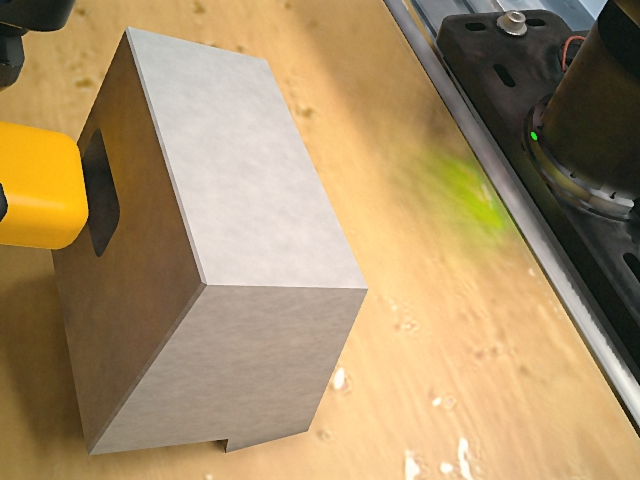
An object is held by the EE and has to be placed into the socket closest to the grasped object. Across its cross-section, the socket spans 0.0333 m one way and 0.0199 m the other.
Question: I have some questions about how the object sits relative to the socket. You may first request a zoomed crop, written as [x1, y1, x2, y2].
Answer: [0, 60, 230, 290]
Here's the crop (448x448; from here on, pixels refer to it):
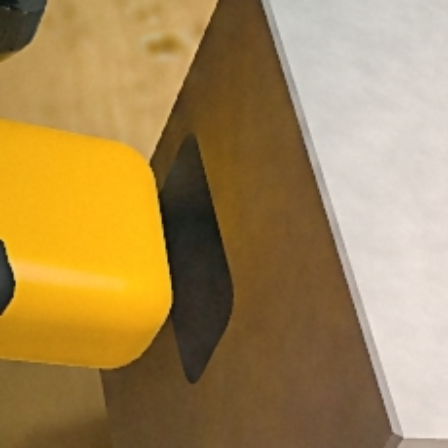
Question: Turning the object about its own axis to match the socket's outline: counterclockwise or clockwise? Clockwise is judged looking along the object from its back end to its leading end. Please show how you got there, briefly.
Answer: Across its leading end, its midline runs from (141, 185) to (164, 339)
Matched to the socket, that would run from (138, 189) to (166, 334)
So it's rolled about 4° clockwise
So: counterclockwise
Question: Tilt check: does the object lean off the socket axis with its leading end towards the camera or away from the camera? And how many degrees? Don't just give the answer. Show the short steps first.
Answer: Leading end at (152, 259)
10 mm back along its center line: (76, 248)
If it were straight, that would be at (75, 252)
The difference has a component of 0.7 px towards the camera
At about 2.2 px/mm, that's 0.7 / 2.2 = 0.3 mm
Its back end leans asin(0.3 / 10) = 2° that way, so its leading end points away from the camera
So: away, 2°
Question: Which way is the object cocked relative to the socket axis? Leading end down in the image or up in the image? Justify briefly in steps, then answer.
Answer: Leading end at (152, 259)
10 mm back along its center line: (76, 248)
If it were straight, that would be at (75, 252)
The difference has a component of 3.9 px up in the image
At about 7.74 px/mm, that's 3.9 / 7.74 = 0.5 mm
Its back end leans asin(0.5 / 10) = 3° that way, so its leading end points down in the image
So: down
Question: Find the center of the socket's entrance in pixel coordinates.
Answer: (190, 257)
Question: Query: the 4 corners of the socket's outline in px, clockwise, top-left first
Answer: (192, 119), (238, 305), (188, 399), (149, 216)
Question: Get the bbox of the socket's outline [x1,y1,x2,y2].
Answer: [149, 119, 238, 399]
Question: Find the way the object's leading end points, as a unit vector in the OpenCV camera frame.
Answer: [0.78, 0.11, 0.62]
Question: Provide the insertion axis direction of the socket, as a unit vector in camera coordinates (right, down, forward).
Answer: [0.80, 0.06, 0.60]
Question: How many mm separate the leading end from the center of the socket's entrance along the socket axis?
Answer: 5.2 mm
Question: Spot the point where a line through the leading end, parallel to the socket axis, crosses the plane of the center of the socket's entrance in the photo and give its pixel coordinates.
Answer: (190, 263)
